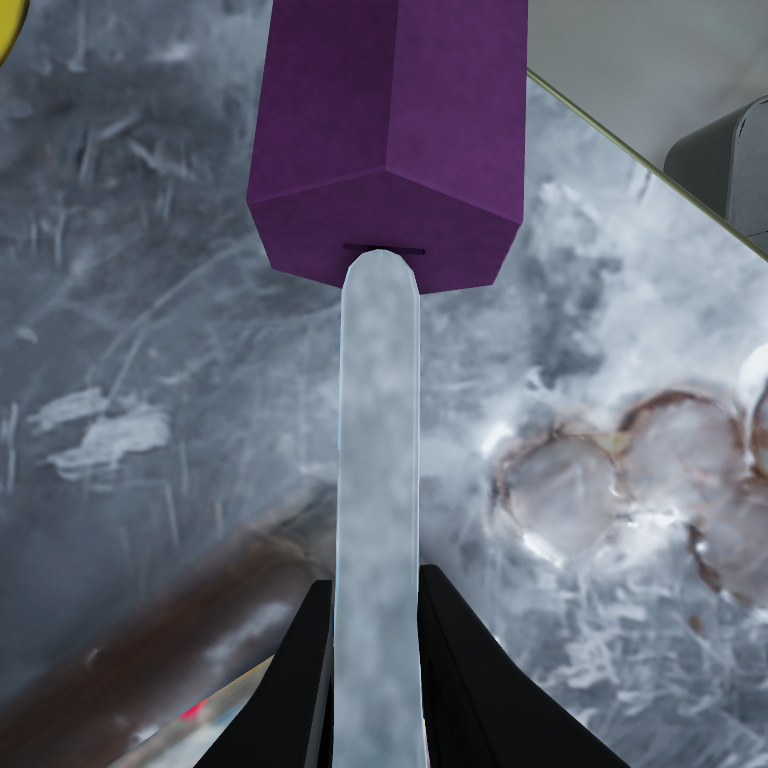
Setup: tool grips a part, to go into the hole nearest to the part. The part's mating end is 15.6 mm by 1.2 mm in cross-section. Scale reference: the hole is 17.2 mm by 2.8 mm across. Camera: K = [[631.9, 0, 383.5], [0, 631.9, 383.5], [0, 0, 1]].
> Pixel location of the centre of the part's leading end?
(381, 250)

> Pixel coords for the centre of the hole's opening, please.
(383, 249)

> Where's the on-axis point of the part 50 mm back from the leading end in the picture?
(378, 504)

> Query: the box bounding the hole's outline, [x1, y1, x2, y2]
[340, 242, 426, 255]

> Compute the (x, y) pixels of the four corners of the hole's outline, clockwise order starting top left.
(340, 242), (426, 249), (425, 255), (341, 249)

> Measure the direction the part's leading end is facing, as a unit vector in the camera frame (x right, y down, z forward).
[0.01, -0.98, 0.18]

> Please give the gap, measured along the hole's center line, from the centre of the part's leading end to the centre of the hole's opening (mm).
0.6 mm

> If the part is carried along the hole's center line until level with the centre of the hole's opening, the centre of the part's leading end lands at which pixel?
(381, 248)

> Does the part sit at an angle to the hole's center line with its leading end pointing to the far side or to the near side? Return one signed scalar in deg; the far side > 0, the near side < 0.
-3

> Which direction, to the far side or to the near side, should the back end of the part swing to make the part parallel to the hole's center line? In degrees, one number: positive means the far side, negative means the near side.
-3

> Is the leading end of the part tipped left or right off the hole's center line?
Left

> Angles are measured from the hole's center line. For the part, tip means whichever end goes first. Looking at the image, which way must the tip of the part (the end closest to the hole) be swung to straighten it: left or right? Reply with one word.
right

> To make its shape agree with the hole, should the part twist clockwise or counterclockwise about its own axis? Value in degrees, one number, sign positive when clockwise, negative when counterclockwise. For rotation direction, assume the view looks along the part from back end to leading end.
-8

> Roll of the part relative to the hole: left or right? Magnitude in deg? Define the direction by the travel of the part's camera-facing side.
Right, 8°

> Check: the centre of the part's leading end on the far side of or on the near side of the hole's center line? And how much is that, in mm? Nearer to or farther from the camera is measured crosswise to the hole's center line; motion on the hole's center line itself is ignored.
Near side, 0.4 mm

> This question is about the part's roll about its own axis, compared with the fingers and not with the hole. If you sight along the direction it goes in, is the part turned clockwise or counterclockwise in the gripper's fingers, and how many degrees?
Clockwise, 6 degrees

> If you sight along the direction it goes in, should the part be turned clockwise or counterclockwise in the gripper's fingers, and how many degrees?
Counterclockwise, 6 degrees

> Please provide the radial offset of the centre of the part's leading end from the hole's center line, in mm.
0.5 mm
